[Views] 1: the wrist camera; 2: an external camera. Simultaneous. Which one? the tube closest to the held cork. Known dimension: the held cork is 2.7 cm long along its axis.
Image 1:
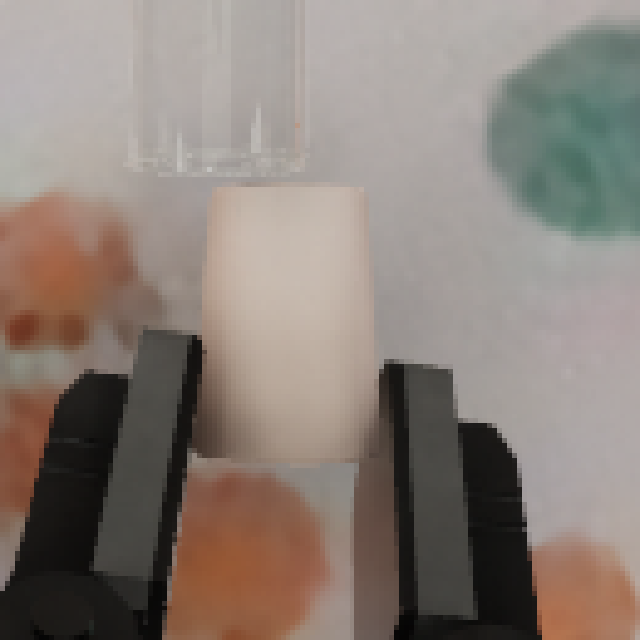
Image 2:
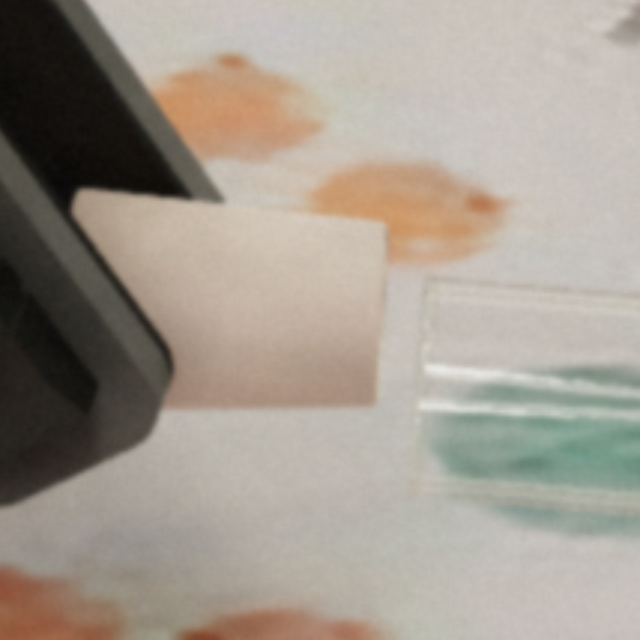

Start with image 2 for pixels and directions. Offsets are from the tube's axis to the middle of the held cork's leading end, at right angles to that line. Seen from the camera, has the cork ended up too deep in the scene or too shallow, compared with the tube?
Too shallow
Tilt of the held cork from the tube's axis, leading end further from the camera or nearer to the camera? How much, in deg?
nearer, 1°
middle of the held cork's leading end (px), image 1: (288, 188)
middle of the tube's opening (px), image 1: (216, 167)
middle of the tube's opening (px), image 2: (415, 386)
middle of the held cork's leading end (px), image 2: (384, 315)
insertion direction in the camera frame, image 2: [0.99, 0.08, -0.08]
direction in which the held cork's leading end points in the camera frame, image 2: [0.99, 0.05, -0.11]
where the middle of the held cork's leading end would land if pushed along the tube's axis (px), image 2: (422, 318)
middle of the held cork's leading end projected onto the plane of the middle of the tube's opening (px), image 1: (288, 155)
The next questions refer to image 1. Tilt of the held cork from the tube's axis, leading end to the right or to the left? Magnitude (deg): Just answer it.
0°
